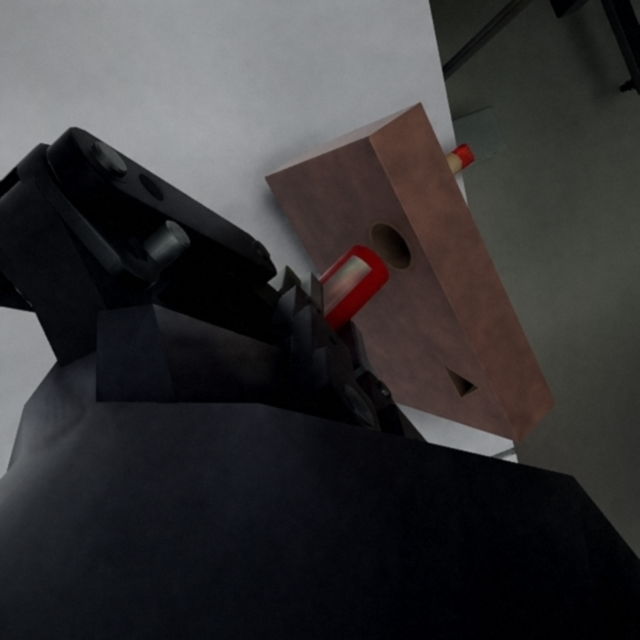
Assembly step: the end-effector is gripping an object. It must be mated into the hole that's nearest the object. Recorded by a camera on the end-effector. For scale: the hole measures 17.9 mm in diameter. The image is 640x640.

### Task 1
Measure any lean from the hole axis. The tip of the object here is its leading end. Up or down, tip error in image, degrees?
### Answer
Up 6°
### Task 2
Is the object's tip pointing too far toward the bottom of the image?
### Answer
No
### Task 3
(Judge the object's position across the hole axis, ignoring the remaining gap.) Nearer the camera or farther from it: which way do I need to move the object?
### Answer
Farther from it.
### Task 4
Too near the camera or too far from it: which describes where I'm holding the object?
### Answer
Too near the camera.
